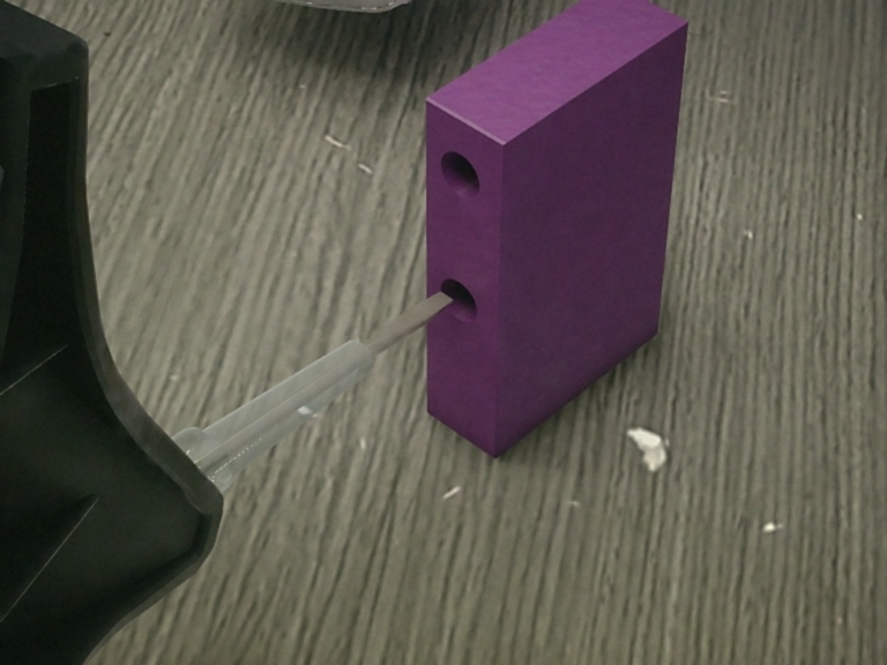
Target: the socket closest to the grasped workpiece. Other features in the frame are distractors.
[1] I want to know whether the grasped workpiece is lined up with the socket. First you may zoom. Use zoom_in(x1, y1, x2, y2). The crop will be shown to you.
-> zoom_in(330, 200, 530, 400)
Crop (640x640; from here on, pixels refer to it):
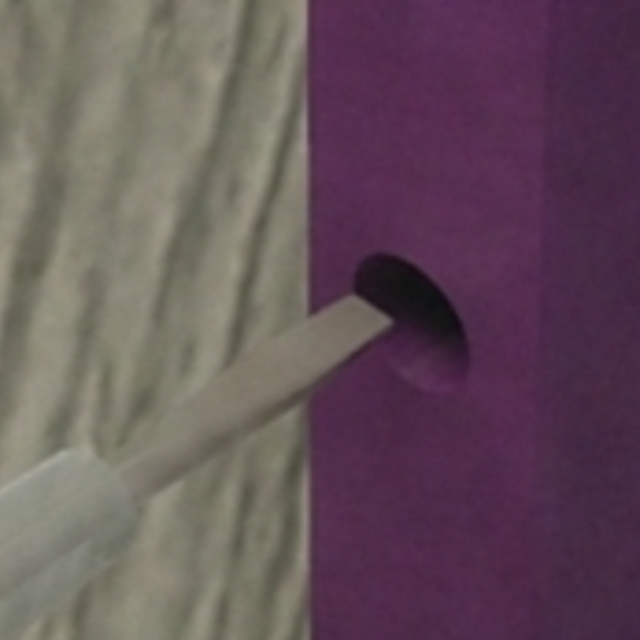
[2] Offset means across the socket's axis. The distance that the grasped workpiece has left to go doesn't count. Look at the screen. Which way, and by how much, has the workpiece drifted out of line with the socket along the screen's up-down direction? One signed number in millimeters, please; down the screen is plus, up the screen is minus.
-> -1.7 mm
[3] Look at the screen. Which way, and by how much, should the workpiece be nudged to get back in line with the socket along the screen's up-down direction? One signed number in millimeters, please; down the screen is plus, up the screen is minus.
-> +1.7 mm
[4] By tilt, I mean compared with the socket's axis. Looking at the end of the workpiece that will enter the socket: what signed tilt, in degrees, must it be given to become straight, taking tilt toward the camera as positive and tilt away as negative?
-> 10°
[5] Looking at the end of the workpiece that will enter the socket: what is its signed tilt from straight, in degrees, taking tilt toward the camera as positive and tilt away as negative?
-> -10°
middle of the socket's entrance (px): [411, 323]
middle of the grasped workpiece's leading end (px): [372, 311]
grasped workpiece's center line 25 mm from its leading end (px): [71, 517]
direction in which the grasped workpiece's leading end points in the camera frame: [0.61, -0.43, 0.67]
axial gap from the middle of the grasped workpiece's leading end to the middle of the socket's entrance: 2.1 mm
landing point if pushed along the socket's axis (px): [400, 291]
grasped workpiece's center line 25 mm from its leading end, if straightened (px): [34, 549]
